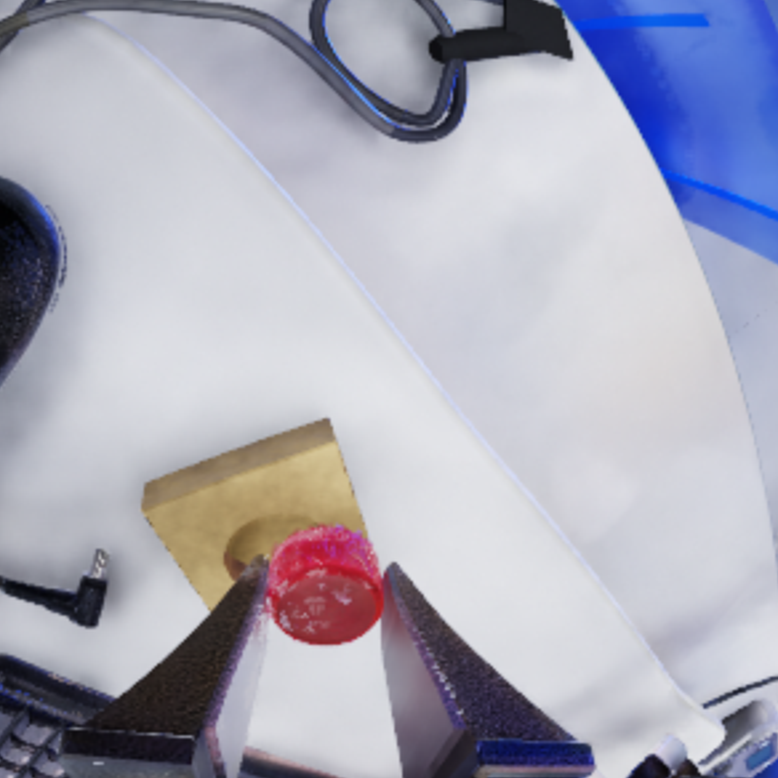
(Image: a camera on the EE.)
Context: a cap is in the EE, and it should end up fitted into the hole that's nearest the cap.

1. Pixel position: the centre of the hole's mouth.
x=278, y=555

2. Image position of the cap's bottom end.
x=322, y=564

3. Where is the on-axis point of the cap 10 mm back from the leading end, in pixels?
x=323, y=588

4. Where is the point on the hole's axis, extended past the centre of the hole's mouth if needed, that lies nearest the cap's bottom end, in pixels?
x=283, y=595

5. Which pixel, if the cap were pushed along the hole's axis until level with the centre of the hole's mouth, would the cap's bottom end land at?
x=315, y=525

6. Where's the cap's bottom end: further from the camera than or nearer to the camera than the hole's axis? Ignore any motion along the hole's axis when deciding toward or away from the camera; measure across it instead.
Nearer

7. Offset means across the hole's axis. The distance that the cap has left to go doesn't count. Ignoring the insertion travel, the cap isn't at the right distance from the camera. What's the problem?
It's too close to the camera.

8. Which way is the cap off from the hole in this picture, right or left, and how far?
Right, 13.1 mm

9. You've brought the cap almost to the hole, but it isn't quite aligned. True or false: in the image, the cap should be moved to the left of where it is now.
True
